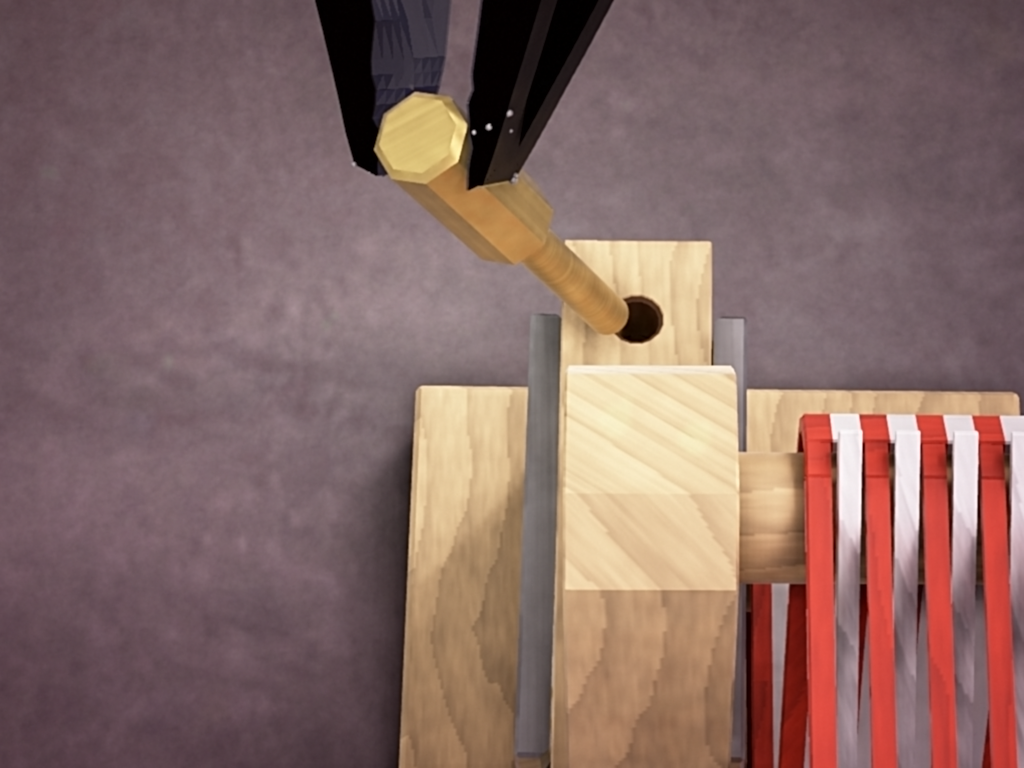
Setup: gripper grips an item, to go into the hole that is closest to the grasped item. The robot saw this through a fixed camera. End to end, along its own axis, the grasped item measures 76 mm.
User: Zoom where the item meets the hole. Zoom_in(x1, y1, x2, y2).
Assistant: zoom_in(490, 180, 720, 410)
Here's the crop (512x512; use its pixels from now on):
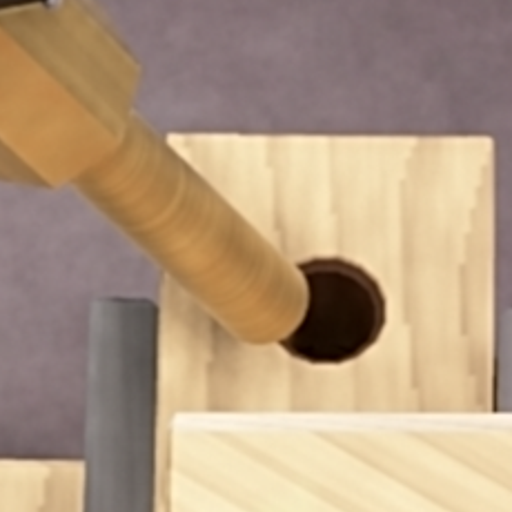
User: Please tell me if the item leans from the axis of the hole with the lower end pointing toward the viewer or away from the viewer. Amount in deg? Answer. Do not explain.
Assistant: away, 8°
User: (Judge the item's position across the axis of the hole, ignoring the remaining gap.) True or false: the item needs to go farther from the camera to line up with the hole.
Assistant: True
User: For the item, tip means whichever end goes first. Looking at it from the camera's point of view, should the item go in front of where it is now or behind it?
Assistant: behind
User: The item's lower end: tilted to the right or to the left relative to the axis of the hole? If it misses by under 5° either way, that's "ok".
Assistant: right
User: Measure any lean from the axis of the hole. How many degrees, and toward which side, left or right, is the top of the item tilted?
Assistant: 18 degrees, left
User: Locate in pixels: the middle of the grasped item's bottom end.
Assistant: [270, 307]
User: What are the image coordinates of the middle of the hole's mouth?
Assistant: [326, 310]
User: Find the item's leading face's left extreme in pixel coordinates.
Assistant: [227, 311]
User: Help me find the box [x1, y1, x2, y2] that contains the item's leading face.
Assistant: [227, 262, 314, 351]
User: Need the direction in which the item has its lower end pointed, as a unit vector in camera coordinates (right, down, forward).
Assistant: [0.34, 0.28, 0.90]
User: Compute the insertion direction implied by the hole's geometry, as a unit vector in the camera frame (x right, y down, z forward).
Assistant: [0.04, 0.42, 0.91]
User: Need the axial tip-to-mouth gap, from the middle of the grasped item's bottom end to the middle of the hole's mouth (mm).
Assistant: 4.1 mm
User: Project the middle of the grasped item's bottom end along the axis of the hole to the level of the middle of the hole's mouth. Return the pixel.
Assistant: [271, 334]
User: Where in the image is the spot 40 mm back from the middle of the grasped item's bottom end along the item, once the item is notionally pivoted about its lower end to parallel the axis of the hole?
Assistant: [265, 12]
